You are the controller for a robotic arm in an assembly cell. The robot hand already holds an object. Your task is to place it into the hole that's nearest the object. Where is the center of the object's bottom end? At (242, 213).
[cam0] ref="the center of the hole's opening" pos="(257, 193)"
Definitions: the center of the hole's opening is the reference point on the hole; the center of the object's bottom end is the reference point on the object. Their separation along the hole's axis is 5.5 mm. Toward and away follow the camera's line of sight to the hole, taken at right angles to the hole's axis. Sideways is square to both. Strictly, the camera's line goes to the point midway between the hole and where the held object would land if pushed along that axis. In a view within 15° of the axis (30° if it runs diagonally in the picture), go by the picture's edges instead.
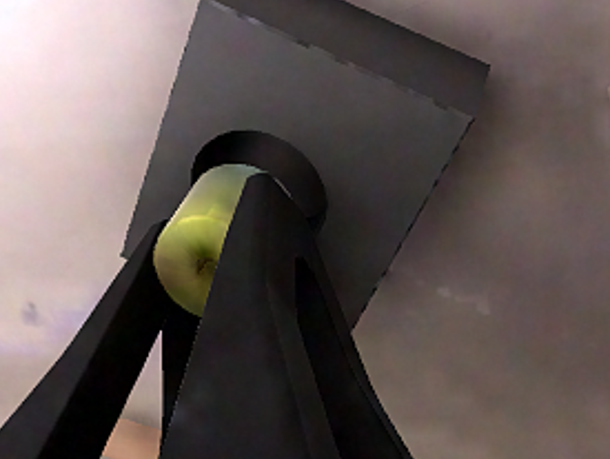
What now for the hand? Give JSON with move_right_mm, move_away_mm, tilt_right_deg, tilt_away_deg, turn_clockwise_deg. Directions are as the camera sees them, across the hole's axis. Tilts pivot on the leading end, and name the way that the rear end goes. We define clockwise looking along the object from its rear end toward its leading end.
{"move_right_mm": 0.3, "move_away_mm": -1.6, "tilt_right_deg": -1, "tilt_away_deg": 6, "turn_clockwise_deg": 0}
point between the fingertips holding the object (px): (226, 216)
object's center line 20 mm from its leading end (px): (210, 267)
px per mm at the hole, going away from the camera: 4.5
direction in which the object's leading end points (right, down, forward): [0.31, -0.44, 0.84]
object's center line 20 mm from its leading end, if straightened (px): (202, 275)
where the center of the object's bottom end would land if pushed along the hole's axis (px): (252, 198)
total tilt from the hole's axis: 6°
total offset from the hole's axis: 2 mm
